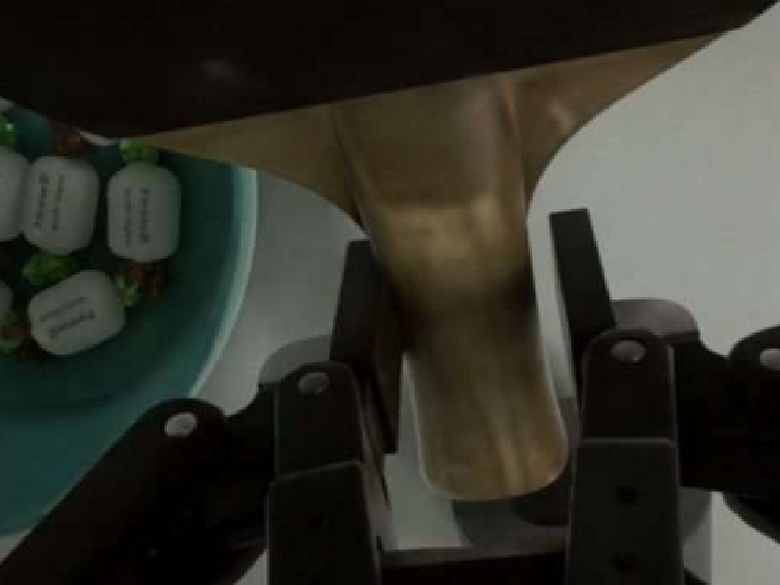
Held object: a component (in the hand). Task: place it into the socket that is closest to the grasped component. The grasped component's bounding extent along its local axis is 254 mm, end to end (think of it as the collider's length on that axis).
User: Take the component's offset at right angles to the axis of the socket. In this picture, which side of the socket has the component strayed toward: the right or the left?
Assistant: It has strayed toward the left.
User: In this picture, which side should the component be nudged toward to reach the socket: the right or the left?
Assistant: It should be nudged toward the right.
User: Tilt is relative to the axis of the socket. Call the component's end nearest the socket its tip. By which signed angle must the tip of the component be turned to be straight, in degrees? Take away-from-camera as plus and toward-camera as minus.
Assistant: -13°
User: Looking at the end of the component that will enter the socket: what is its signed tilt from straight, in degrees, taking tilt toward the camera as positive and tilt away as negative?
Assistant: -13°
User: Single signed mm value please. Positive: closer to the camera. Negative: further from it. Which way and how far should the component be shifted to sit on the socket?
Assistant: -1.7
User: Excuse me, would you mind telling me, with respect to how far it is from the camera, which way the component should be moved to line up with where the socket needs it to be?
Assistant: Farther from the camera
